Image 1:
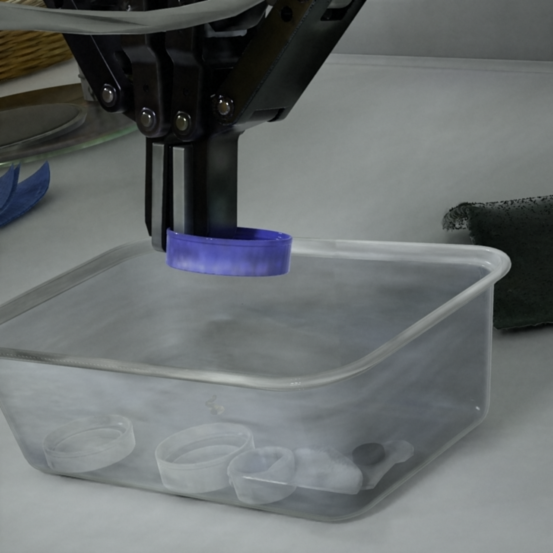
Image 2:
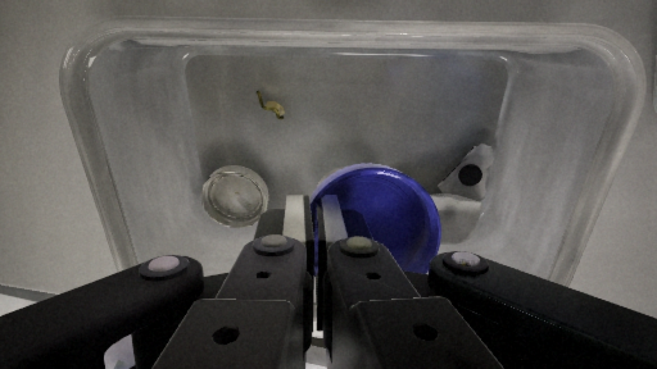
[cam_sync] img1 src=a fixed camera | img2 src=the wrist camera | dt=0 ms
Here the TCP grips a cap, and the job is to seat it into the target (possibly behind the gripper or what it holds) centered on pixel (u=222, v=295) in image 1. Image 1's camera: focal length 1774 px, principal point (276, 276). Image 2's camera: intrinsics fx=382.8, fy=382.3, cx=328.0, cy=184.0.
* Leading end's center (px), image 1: (227, 267)
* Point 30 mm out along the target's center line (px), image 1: (203, 208)
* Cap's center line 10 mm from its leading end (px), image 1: (229, 237)
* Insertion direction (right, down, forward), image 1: [0.19, 0.93, 0.30]
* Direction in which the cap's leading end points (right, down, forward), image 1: [-0.07, 0.99, 0.13]
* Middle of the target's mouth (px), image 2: (345, 203)
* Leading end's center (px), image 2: (365, 225)
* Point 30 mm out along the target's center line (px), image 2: (347, 262)
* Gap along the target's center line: 10.5 mm
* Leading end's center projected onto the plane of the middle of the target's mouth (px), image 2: (363, 207)
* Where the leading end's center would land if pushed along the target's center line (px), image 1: (234, 298)
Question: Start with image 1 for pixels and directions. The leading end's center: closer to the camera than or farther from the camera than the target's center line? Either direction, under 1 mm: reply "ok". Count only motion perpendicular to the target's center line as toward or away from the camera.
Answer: Closer
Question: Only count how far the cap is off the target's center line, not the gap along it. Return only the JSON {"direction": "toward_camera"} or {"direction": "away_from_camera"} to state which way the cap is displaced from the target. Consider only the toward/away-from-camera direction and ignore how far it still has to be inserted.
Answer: {"direction": "toward_camera"}
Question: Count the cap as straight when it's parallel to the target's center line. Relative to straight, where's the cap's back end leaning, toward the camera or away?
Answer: It's leaning away from the camera.
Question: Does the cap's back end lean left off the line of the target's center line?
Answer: No
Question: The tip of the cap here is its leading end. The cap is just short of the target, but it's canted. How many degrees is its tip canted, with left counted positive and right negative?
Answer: +15°
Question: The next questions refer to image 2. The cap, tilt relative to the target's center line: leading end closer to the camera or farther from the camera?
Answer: Farther
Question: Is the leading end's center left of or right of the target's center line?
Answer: Right
